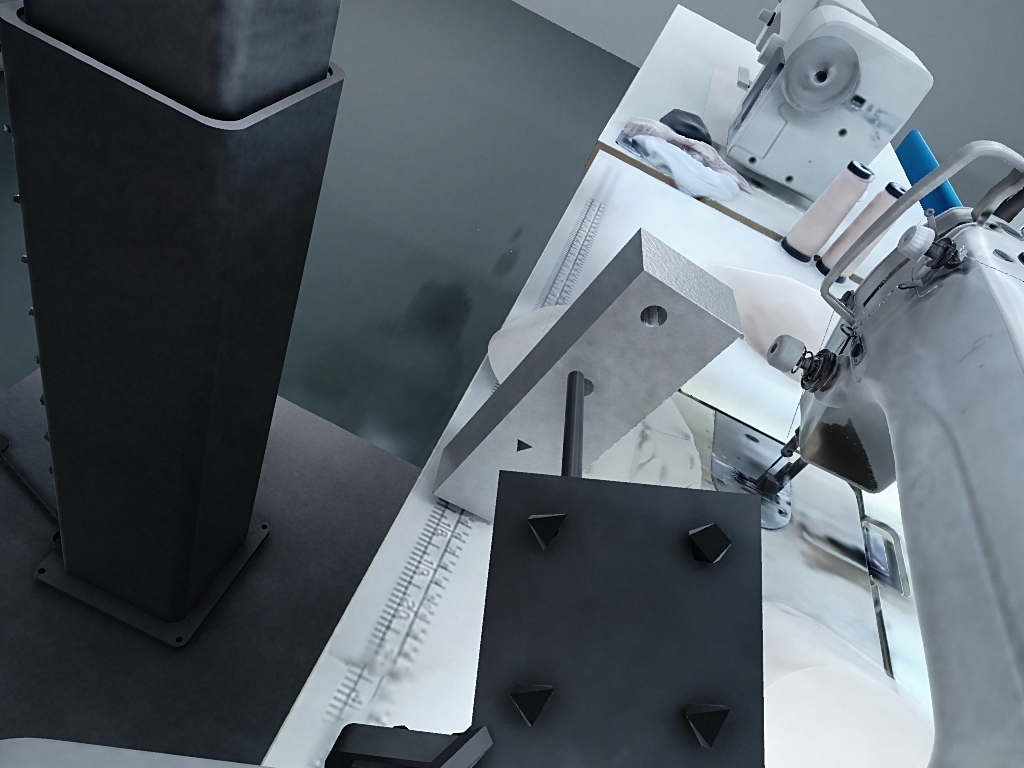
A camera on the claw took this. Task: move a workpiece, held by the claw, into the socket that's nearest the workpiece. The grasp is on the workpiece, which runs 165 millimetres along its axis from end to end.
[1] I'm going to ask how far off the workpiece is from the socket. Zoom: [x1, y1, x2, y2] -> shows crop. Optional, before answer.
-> [490, 300, 650, 460]
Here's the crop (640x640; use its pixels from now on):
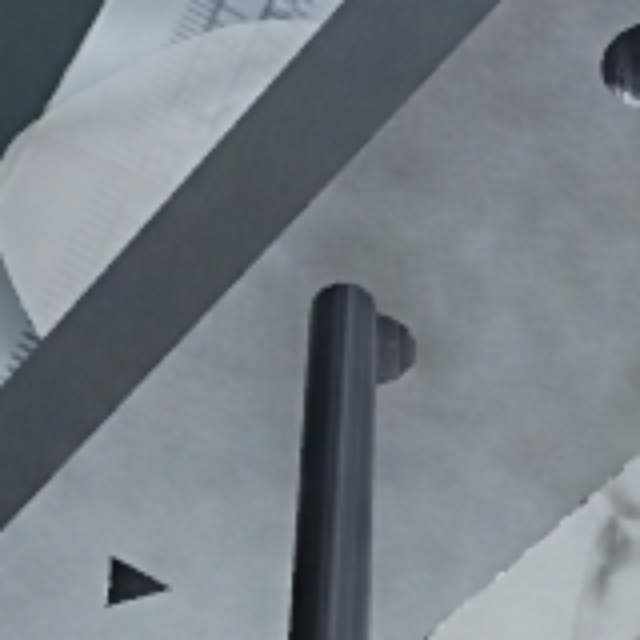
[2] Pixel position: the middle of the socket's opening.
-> x=367, y=349
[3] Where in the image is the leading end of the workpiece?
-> x=343, y=311
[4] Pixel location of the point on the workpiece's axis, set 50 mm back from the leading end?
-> x=332, y=591
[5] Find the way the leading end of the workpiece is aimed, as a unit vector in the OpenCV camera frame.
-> [0.10, -0.50, 0.86]
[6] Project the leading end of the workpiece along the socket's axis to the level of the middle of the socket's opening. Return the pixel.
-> x=347, y=247
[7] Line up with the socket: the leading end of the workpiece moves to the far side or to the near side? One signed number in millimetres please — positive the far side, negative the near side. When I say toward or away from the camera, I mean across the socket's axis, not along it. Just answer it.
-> 14.3
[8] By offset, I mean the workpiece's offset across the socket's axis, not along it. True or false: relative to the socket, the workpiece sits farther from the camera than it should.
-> False
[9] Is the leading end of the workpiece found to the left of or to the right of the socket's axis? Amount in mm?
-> left, 2.7 mm
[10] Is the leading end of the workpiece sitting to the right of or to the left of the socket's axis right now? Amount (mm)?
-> left, 2.7 mm
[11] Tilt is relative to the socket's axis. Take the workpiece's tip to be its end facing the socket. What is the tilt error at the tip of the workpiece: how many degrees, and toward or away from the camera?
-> 11° away from the camera
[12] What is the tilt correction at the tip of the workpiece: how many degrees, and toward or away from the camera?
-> 11° toward the camera
